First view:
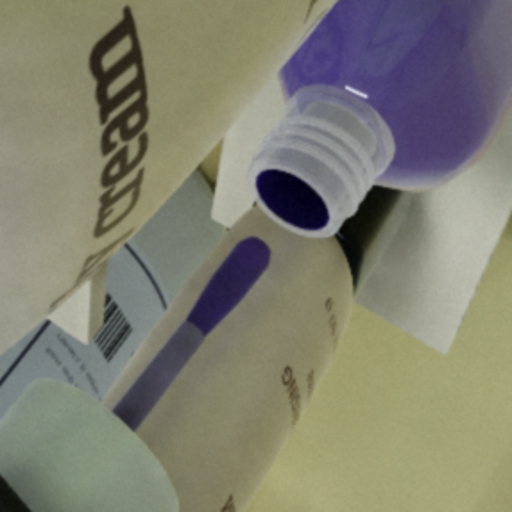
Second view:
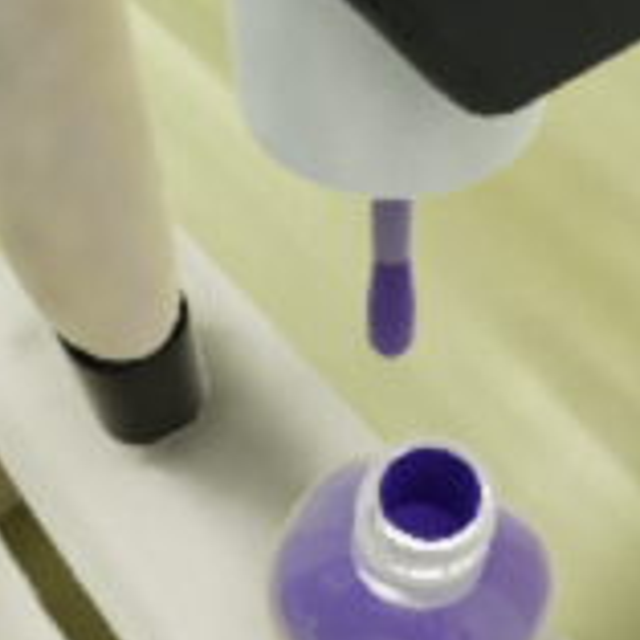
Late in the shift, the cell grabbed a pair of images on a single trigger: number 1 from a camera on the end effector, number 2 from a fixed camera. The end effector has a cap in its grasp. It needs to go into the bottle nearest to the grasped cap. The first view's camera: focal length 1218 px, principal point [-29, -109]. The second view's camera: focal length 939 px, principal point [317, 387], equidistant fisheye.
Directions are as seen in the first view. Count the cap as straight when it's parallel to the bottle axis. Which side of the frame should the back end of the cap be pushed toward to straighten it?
Right

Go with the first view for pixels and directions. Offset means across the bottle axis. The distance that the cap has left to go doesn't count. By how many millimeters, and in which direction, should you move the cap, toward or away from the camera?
8.3 mm away from the camera
